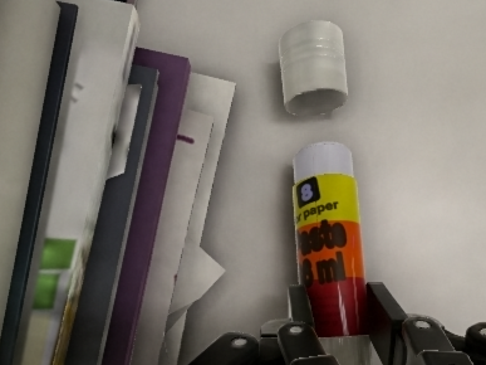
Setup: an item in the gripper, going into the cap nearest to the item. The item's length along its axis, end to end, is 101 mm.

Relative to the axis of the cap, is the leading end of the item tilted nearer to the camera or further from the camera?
Further
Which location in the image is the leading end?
(321, 153)
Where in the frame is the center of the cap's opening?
(316, 103)
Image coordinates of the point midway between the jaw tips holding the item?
(333, 303)
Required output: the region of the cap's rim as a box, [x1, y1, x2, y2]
[286, 88, 345, 115]
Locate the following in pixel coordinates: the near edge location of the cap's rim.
(314, 89)
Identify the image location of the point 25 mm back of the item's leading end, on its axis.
(325, 205)
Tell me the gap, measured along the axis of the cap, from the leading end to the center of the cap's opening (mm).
22.6
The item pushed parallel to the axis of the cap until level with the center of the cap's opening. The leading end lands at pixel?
(317, 104)
